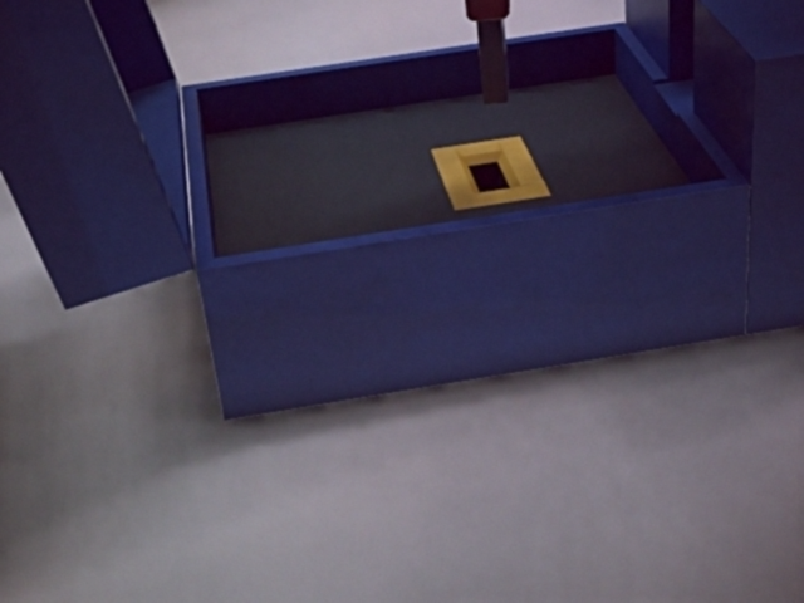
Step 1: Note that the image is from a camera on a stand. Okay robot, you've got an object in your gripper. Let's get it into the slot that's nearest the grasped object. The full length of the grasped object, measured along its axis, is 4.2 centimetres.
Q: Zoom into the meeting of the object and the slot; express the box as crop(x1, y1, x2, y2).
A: crop(380, 0, 640, 260)
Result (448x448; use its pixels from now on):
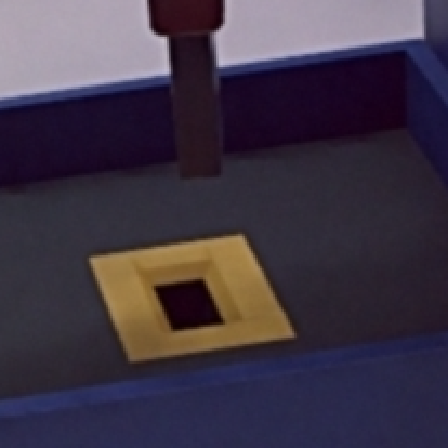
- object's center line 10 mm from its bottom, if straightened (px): [196, 69]

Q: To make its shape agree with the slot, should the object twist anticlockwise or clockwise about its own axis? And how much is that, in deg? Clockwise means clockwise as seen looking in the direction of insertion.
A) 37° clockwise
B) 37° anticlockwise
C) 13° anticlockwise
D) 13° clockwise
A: C

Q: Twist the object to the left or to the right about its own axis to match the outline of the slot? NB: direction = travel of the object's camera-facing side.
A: right
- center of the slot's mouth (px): [188, 295]
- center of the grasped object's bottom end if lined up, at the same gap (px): [179, 161]

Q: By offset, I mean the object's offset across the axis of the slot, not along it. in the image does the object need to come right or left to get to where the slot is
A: left

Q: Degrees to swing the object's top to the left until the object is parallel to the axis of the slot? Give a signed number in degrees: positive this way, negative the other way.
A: -1
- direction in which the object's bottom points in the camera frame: [0.11, 0.85, 0.51]
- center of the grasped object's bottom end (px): [201, 157]

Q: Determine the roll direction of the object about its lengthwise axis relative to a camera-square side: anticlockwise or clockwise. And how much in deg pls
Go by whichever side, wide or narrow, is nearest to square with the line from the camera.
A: 3° clockwise
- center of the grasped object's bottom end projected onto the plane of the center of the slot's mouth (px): [210, 291]
